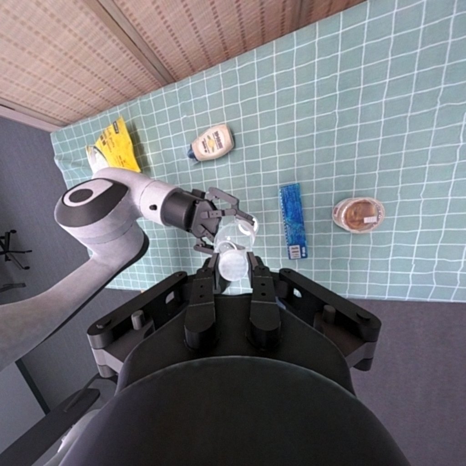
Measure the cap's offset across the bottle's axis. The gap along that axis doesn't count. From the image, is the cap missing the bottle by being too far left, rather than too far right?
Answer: No

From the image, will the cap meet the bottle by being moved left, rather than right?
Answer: Yes

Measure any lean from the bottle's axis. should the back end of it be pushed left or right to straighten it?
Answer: left

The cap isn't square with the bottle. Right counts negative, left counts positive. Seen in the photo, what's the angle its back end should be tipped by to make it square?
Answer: 15°
